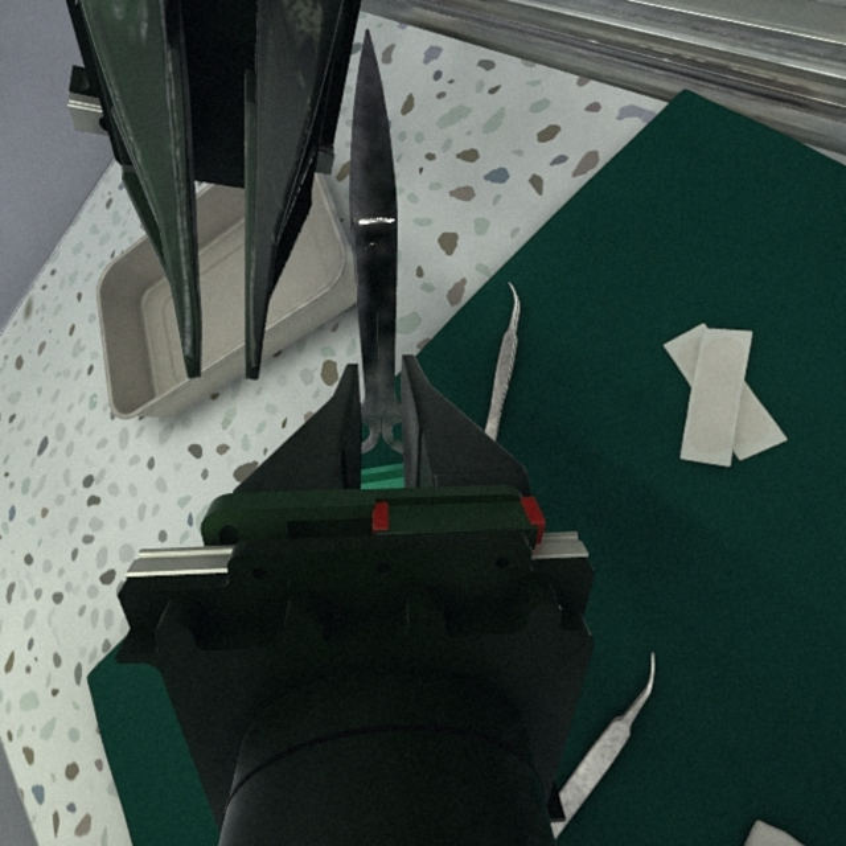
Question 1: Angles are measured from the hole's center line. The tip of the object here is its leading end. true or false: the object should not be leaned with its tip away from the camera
false
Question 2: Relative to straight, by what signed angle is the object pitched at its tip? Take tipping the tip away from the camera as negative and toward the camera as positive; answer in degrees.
+6°
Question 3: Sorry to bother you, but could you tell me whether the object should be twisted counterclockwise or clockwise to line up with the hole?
Counterclockwise
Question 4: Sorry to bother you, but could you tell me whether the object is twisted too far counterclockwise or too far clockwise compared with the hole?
Clockwise
